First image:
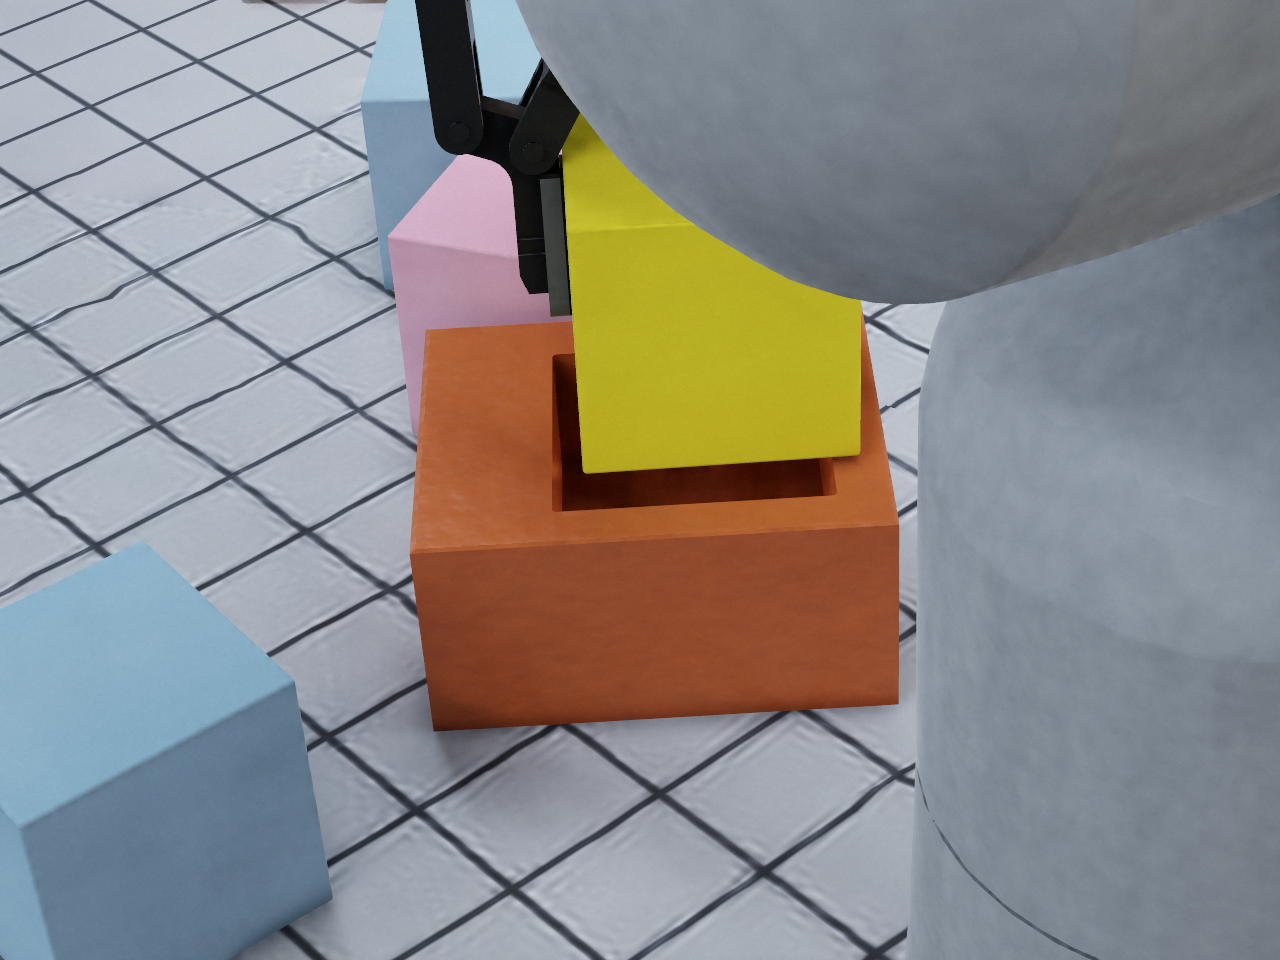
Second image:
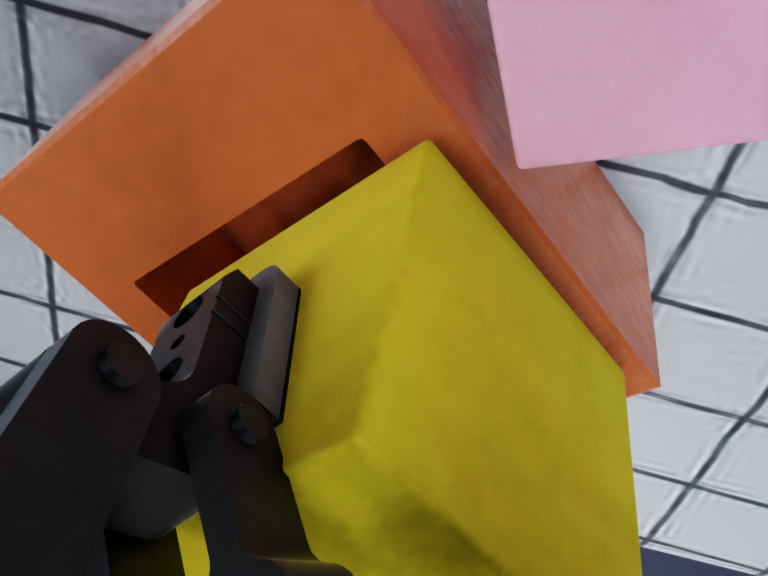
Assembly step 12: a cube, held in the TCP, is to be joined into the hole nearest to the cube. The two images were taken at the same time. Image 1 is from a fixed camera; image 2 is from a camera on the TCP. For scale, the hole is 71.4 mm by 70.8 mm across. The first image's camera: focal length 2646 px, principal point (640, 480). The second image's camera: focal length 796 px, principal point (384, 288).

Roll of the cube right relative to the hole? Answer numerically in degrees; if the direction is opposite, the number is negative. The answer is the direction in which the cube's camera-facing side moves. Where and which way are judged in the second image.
-1.4
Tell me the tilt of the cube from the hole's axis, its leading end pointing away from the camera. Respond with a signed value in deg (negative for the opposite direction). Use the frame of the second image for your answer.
0.2
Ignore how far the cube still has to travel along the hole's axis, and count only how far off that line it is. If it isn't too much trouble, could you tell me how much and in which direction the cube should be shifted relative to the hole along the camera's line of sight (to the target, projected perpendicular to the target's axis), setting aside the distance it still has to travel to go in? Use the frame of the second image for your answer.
5.5 mm away from the camera
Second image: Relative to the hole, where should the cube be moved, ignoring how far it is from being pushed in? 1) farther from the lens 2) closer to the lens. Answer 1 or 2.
1
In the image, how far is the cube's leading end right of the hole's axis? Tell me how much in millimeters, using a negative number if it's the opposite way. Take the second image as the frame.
13.2
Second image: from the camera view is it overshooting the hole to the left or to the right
to the right
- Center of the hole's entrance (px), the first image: (689, 421)
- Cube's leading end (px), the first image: (712, 389)
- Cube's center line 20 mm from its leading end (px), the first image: (709, 325)
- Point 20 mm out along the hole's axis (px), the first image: (685, 358)
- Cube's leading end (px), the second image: (402, 330)
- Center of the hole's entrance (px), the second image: (342, 327)
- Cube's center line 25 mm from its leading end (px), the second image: (384, 414)
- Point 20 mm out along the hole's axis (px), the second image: (321, 391)
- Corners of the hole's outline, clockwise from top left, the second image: (132, 282), (362, 136), (559, 374), (328, 460)
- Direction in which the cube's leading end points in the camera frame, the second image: [0.17, -0.64, 0.75]
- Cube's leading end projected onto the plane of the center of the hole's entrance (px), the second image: (403, 327)
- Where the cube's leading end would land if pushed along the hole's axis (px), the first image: (712, 392)
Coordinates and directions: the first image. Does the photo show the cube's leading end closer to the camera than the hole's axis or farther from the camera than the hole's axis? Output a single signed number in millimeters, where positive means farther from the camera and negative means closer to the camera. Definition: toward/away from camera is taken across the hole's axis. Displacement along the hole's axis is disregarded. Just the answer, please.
12.8
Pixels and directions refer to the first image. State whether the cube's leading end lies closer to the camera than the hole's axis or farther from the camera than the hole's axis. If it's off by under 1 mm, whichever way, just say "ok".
Farther
